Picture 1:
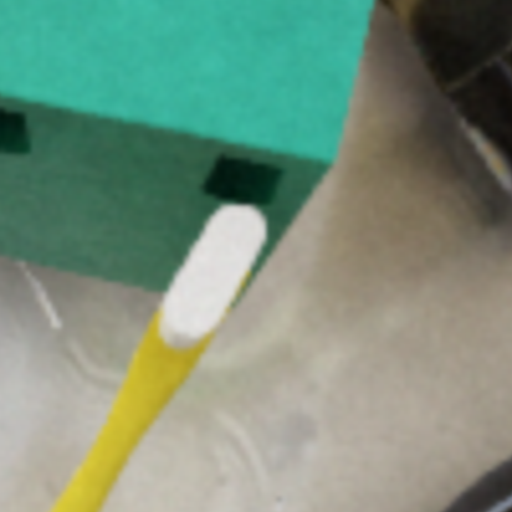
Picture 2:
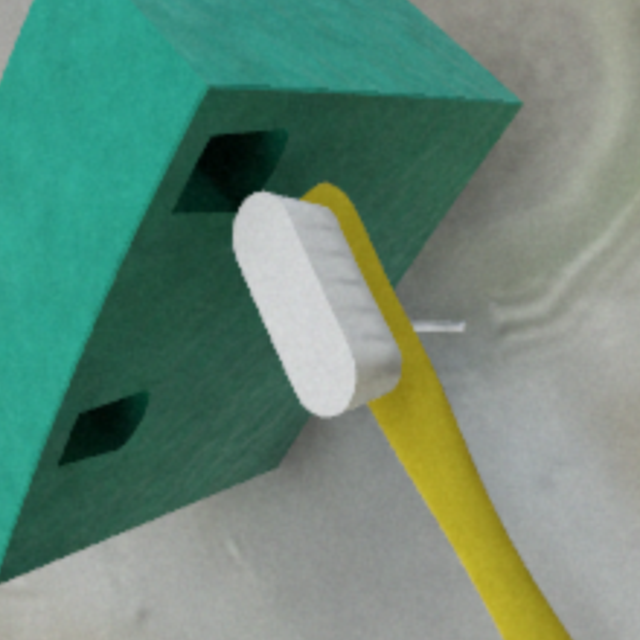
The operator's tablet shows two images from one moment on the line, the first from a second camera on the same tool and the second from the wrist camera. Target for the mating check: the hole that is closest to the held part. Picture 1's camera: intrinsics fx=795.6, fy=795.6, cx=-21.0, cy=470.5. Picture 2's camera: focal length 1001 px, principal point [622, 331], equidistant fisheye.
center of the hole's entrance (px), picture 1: [242, 182]
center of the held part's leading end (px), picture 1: [242, 224]
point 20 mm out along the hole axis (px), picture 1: [218, 276]
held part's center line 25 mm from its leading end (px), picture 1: [183, 324]
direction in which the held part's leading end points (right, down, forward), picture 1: [0.52, -0.84, 0.19]
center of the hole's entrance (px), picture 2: [234, 172]
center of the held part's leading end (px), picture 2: [282, 196]
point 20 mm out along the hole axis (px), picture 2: [325, 274]
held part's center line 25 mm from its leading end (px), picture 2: [361, 365]
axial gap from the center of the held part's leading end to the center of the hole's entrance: 7.6 mm
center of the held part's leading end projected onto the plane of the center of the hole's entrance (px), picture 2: [249, 159]
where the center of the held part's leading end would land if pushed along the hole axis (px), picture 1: [251, 189]
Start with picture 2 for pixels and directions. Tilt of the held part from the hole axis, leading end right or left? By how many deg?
16° right
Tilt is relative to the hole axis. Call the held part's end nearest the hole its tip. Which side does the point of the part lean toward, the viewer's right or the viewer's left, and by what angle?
The viewer's right, 16°
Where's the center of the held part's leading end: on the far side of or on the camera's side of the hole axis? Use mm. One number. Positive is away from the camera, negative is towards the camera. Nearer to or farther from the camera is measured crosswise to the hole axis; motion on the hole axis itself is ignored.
0.2
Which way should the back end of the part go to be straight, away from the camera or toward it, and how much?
Toward the camera, 2 degrees.
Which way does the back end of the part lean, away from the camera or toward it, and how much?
Away from the camera, 2 degrees.
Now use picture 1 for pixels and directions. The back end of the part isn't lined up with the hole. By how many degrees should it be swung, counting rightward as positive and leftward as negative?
+14°
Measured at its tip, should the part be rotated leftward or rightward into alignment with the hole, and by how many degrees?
Leftward, 14°
